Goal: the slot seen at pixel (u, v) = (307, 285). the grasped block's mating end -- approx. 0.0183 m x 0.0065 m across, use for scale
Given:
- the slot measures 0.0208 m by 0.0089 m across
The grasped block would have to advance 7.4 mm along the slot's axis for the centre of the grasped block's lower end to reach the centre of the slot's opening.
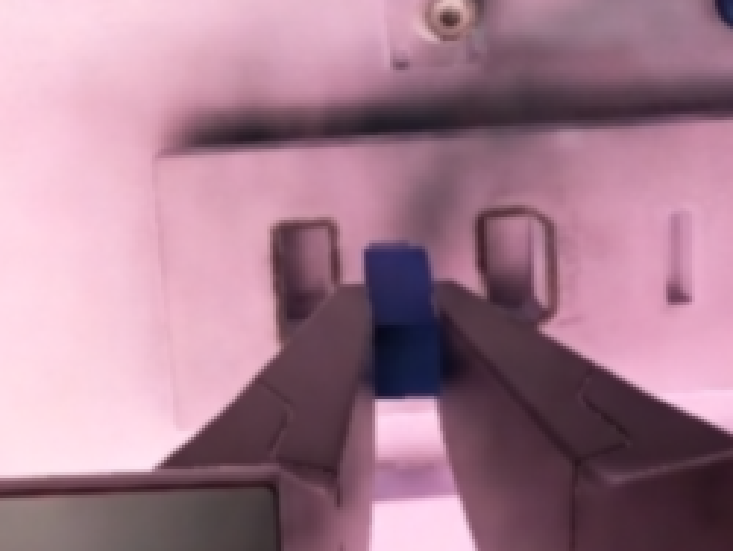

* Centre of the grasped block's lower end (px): (389, 296)
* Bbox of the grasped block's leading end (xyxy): [368, 241, 410, 351]
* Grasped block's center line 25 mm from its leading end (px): (405, 357)
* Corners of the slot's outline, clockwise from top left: (278, 228), (329, 225), (336, 341), (286, 344)
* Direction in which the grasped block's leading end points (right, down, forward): [0.00, -0.07, 1.00]
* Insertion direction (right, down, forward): [-0.04, -0.11, 0.99]
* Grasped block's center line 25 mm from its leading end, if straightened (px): (411, 364)
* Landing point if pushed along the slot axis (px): (385, 281)
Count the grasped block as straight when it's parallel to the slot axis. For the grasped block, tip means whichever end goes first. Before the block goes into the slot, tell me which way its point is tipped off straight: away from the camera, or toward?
Away
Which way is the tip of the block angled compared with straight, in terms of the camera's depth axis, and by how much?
Away from the camera, 3°
